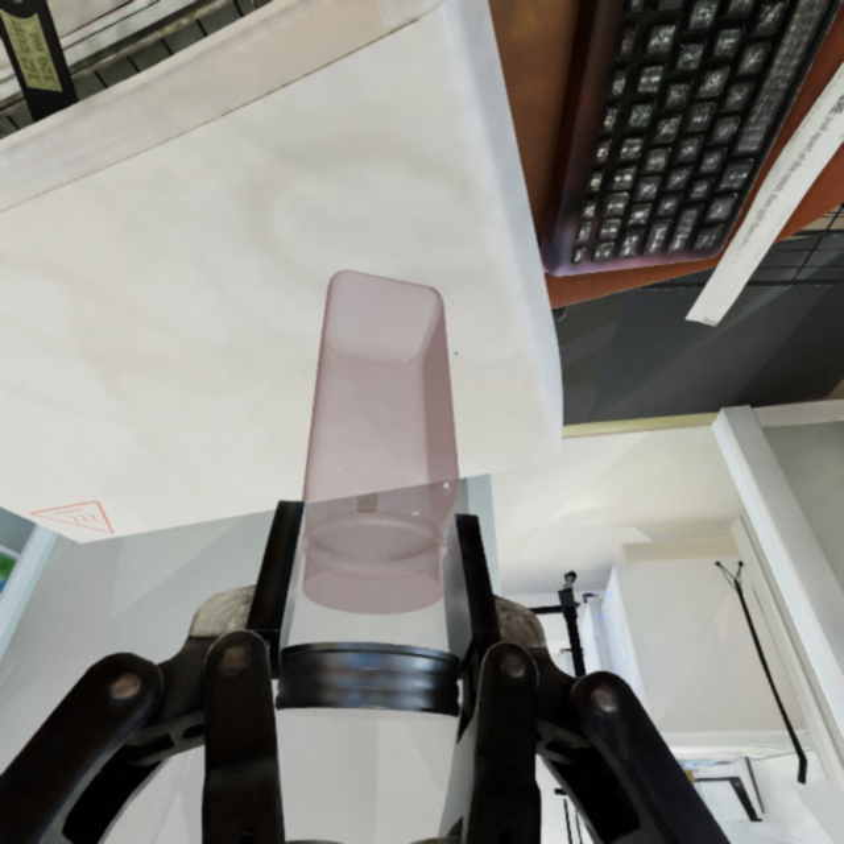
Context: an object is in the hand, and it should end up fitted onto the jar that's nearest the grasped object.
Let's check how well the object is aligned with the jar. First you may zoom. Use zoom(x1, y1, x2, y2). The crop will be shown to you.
zoom(210, 510, 480, 780)
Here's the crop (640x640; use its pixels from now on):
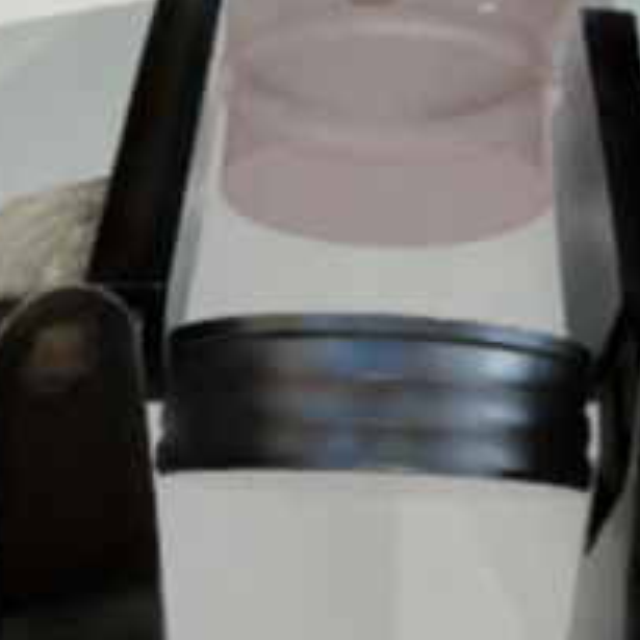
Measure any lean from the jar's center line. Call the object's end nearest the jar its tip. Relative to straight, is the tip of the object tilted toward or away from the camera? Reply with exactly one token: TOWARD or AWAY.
TOWARD
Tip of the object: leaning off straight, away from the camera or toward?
Toward
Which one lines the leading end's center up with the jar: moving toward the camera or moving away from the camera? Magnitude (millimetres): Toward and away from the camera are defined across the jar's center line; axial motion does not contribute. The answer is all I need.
away, 0.6 mm
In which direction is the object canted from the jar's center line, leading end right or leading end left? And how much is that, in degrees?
right, 1 deg
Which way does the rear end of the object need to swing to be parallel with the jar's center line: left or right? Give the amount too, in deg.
right, 1 deg
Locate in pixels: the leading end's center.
(380, 352)
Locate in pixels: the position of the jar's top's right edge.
(557, 203)
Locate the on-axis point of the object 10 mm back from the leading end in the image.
(371, 464)
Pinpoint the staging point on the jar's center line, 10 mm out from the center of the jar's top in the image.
(383, 293)
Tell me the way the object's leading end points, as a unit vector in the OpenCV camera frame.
[0.03, -0.84, 0.55]
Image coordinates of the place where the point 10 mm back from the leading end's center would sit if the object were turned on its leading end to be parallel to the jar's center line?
(373, 463)
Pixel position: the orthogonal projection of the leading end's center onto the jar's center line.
(379, 353)
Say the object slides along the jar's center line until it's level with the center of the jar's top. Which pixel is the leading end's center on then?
(389, 196)
